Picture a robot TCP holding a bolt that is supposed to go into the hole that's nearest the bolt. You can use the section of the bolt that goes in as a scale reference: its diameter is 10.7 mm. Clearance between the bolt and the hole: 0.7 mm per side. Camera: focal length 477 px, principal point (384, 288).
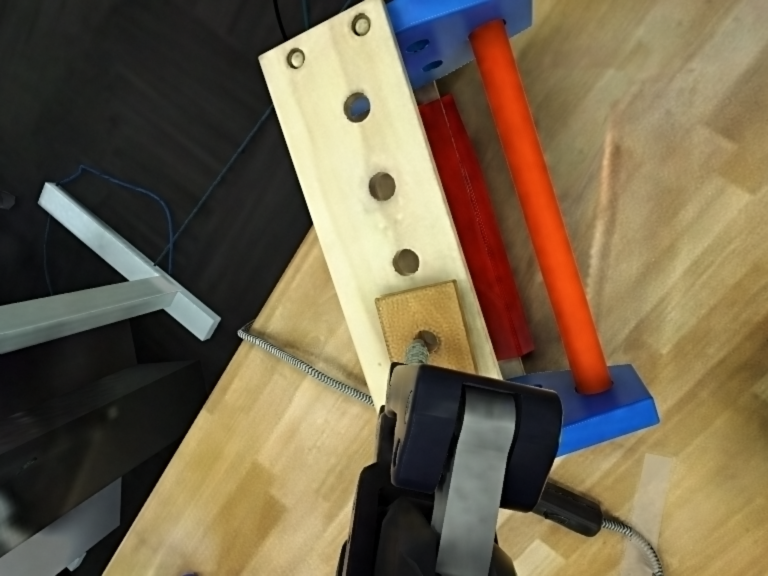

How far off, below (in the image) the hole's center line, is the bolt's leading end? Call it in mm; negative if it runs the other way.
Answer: -0.8
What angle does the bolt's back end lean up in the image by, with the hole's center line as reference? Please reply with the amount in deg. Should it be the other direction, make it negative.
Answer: -13
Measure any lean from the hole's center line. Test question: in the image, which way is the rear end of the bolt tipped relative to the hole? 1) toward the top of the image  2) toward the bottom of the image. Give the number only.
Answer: 2
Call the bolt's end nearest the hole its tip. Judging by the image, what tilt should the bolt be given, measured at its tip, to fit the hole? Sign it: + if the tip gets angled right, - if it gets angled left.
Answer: 9°
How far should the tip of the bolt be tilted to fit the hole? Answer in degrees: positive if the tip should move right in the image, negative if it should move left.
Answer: +9°
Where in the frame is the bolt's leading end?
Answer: (418, 345)
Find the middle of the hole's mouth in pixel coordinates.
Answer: (425, 342)
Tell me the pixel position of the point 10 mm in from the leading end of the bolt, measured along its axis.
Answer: (417, 356)
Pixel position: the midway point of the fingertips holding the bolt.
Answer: (410, 395)
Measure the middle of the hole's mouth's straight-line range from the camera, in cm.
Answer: 23.9 cm
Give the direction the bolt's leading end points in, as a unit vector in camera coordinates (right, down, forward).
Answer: [0.13, -0.39, 0.91]
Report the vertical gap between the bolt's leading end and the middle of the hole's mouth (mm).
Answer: 7.5 mm
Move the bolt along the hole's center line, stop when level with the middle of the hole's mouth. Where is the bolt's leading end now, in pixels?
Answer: (421, 340)
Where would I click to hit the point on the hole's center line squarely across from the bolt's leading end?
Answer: (422, 347)
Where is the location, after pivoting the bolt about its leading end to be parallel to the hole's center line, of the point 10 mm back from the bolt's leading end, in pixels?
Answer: (413, 351)
